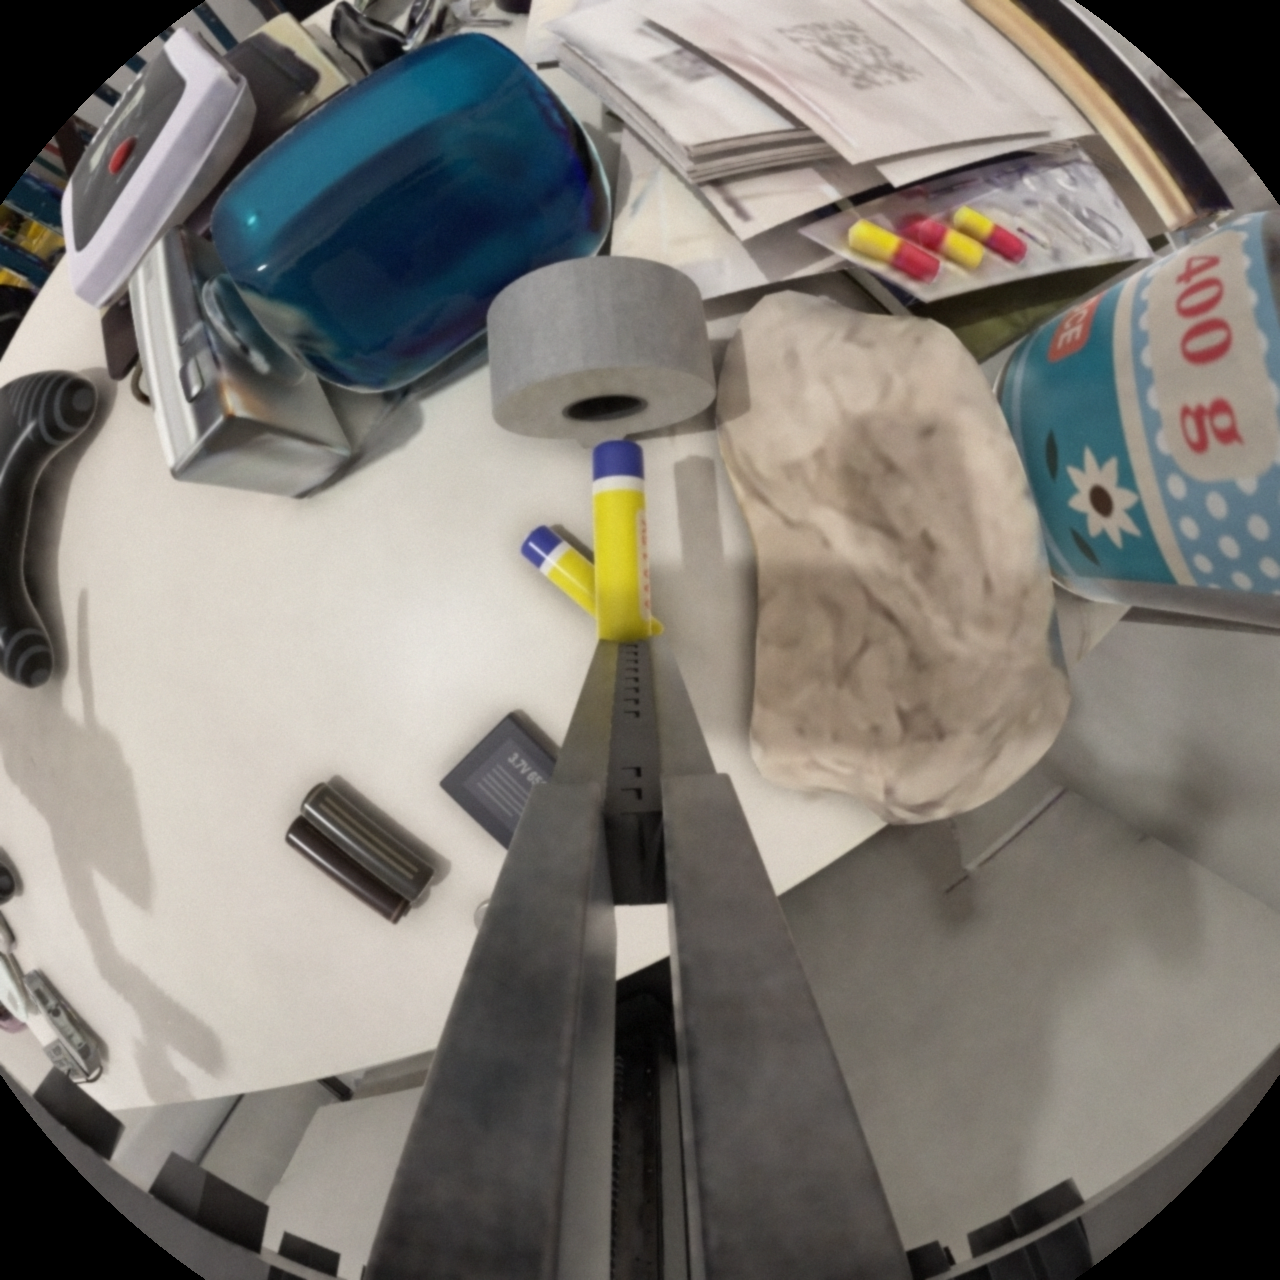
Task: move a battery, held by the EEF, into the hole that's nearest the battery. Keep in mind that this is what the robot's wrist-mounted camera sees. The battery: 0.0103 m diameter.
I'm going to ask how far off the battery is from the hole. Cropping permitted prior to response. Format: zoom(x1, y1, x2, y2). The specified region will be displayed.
zoom(450, 330, 820, 700)
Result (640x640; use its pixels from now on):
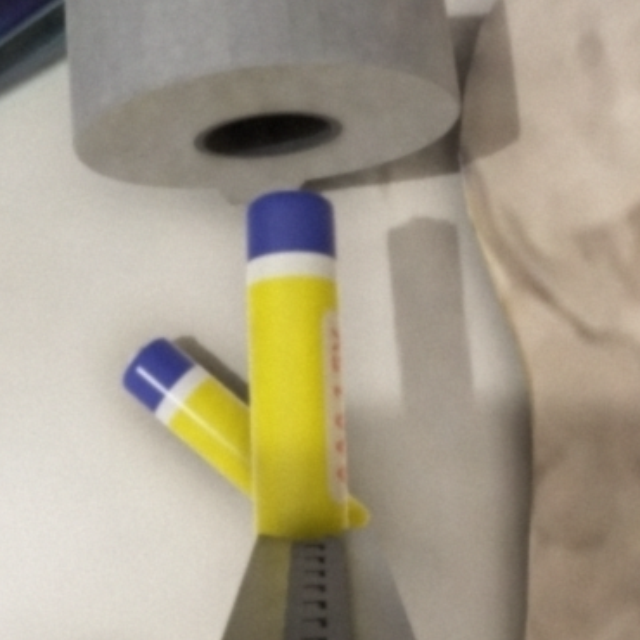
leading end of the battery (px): (289, 193)
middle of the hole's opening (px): (268, 136)
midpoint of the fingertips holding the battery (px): (319, 587)
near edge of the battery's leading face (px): (288, 178)
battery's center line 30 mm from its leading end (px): (298, 450)
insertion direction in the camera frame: [-0.11, -0.99, -0.12]
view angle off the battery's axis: 69°
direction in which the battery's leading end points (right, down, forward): [-0.04, -1.00, -0.01]
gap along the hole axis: 9 mm
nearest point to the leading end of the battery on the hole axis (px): (275, 205)
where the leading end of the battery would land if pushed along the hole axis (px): (281, 121)
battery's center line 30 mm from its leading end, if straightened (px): (317, 449)
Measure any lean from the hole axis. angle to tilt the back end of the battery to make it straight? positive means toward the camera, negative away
-7°
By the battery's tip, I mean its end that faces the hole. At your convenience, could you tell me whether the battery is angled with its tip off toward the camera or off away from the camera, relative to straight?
Away
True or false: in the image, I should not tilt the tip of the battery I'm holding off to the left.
False
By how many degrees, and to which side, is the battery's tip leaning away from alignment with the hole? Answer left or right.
4 degrees, right
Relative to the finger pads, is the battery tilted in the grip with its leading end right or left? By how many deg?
right, 1°
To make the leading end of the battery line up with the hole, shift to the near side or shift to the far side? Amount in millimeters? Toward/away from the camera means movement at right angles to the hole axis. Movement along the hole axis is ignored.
far side, 5 mm
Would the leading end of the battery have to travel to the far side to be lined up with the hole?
yes
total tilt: 8°
